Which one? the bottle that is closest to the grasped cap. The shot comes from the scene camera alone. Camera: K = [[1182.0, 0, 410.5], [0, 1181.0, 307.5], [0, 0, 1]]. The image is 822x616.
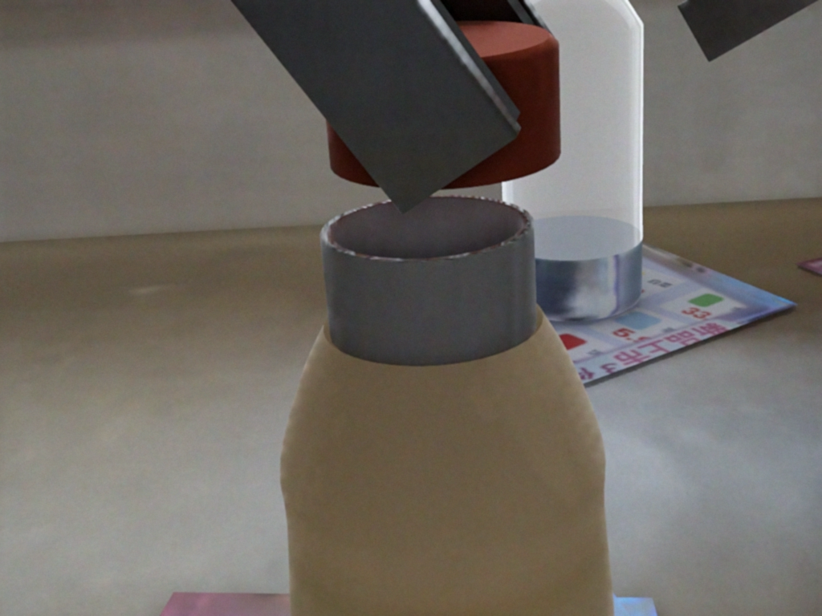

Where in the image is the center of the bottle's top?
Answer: (426, 226)
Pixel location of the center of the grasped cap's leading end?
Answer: (444, 156)
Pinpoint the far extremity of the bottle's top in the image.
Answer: (425, 194)
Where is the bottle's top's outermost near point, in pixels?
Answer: (427, 263)
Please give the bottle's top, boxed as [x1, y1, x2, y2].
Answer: [318, 194, 533, 263]
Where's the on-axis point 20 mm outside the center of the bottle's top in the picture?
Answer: (418, 108)
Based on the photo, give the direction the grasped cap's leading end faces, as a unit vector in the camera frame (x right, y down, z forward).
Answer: [0.06, 0.92, 0.38]
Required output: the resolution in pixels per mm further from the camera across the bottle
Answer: 1.9
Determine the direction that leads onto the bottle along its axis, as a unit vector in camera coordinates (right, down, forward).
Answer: [0.07, 0.92, 0.38]
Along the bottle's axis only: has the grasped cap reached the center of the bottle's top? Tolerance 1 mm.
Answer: No
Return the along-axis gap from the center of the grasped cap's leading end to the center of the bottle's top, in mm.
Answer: 9 mm
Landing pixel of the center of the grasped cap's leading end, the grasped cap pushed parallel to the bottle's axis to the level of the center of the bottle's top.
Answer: (447, 204)
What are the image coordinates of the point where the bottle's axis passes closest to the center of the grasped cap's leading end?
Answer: (423, 175)
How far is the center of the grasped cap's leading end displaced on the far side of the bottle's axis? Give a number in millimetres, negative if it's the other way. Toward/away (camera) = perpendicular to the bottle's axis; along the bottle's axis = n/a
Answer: 11
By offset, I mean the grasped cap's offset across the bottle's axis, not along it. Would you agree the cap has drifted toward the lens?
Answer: No
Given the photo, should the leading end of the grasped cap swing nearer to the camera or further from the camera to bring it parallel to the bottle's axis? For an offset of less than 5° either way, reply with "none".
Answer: none
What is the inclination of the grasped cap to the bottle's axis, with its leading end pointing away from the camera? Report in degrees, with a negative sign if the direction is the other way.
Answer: 0
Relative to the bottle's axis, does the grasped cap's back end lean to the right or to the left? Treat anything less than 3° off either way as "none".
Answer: none
